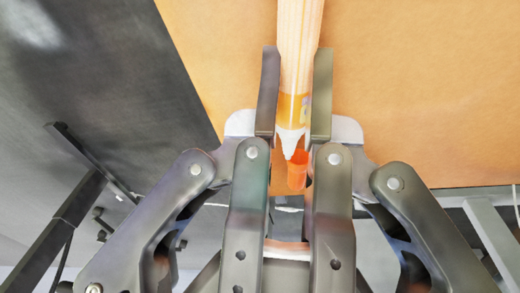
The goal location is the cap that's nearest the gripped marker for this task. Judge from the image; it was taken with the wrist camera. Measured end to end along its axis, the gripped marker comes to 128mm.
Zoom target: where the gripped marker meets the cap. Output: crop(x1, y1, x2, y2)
crop(230, 100, 330, 200)
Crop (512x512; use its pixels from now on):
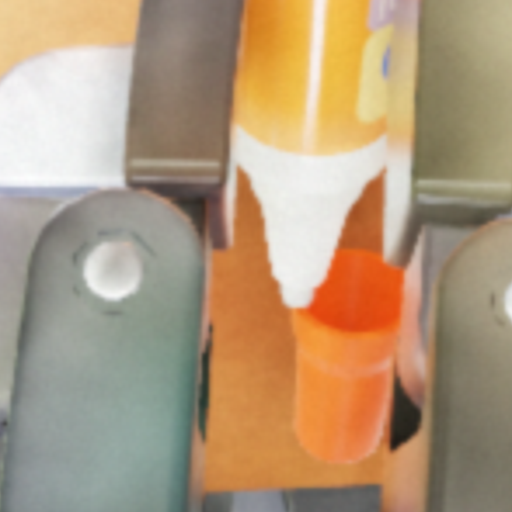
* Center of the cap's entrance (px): (353, 292)
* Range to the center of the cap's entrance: 14.7 cm
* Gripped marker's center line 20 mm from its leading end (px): (307, 170)
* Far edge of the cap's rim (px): (355, 254)
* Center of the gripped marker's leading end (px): (296, 300)
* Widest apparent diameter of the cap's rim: 109 px
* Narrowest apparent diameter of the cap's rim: 77 px

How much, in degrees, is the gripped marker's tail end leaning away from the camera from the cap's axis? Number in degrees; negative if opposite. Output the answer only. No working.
-1

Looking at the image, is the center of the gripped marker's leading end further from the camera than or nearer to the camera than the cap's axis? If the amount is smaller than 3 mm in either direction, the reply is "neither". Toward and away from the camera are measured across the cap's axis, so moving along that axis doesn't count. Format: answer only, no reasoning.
Nearer

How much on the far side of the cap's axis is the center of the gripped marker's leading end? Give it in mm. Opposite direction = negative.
-6.0
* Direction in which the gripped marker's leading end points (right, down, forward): [0.03, 0.70, 0.71]
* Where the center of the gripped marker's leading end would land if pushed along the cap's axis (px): (295, 324)

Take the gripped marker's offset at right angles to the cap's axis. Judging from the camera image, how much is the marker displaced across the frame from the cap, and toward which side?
6.4 mm toward the left

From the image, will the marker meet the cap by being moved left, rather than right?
No
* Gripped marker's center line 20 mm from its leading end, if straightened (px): (305, 168)
